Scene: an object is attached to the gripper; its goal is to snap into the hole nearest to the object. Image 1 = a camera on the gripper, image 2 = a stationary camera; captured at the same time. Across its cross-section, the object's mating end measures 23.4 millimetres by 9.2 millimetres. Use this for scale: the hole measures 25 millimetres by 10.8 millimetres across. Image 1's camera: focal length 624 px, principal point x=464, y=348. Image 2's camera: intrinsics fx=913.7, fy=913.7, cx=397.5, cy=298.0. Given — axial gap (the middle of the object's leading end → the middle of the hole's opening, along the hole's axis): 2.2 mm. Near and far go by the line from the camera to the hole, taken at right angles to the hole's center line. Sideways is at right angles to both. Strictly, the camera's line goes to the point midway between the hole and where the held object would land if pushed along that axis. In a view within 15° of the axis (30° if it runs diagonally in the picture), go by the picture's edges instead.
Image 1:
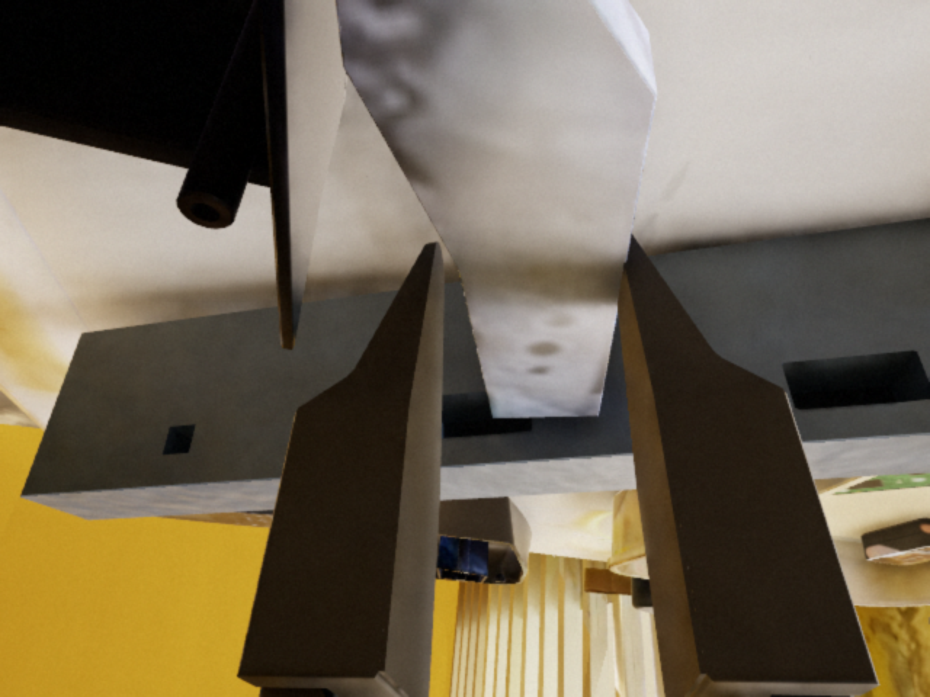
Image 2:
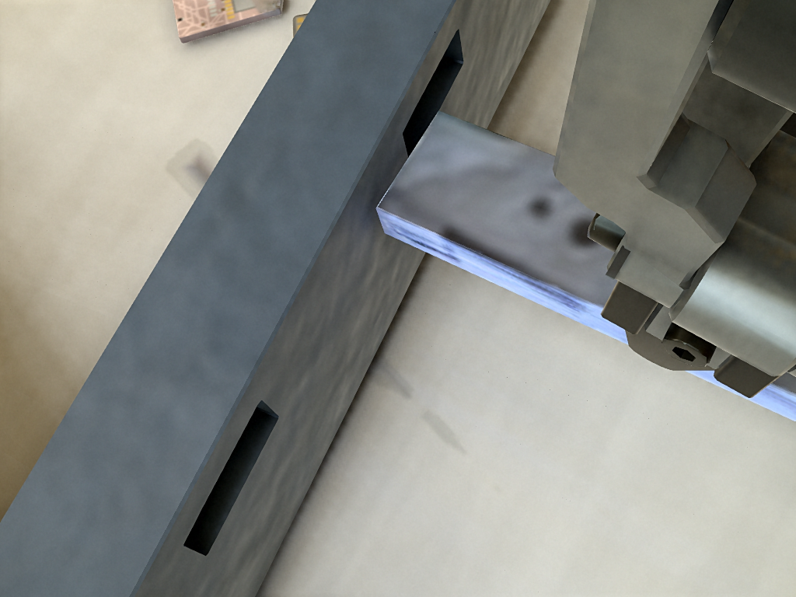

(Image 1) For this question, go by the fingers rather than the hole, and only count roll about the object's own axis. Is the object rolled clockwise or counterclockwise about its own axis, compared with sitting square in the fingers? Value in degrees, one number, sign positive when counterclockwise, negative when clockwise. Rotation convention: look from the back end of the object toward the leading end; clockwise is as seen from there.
-1

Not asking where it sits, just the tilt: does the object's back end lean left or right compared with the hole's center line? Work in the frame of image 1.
right

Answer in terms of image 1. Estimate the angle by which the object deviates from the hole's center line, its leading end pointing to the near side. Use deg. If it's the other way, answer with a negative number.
-5

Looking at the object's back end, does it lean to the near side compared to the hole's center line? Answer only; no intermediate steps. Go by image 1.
yes

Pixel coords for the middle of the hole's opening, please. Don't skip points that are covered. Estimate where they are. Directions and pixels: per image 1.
x=476, y=413

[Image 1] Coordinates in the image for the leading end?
x=543, y=398

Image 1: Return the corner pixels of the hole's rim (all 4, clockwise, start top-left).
x=425, y=396, x=530, y=386, x=532, y=431, x=422, y=440

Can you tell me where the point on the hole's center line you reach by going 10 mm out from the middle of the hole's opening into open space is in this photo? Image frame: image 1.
x=465, y=395

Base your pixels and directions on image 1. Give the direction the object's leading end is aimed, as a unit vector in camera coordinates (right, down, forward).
[0.15, 0.44, 0.89]

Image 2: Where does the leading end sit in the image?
x=410, y=170

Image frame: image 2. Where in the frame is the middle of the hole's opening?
x=434, y=95

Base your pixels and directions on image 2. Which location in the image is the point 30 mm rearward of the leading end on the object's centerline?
x=561, y=230

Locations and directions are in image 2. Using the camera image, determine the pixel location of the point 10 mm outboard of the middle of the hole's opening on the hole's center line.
x=484, y=110

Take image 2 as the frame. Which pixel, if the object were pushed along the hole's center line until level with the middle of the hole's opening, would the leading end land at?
x=399, y=166

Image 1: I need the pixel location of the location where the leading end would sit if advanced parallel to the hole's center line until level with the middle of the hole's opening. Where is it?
x=545, y=403
